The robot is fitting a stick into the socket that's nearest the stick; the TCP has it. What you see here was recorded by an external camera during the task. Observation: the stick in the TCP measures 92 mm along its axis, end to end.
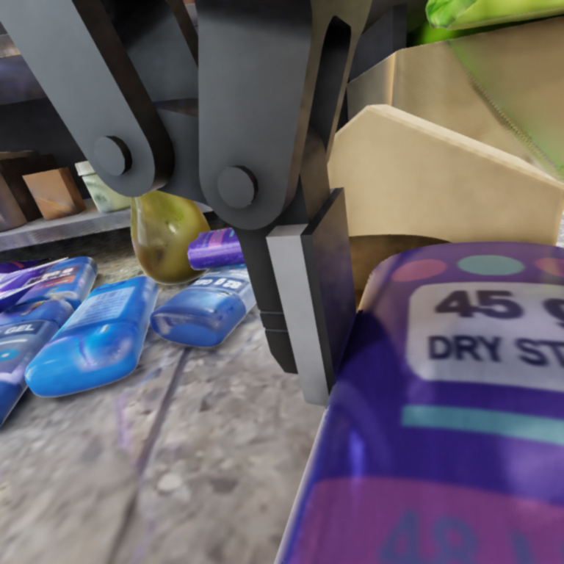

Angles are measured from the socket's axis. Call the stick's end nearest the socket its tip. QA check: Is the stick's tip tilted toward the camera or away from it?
The tip is tilted 3° away from the camera.

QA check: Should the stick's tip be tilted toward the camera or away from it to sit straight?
The tip should be tilted 3° toward the camera.

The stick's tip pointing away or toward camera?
away

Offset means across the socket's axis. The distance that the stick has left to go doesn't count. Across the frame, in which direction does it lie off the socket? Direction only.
right
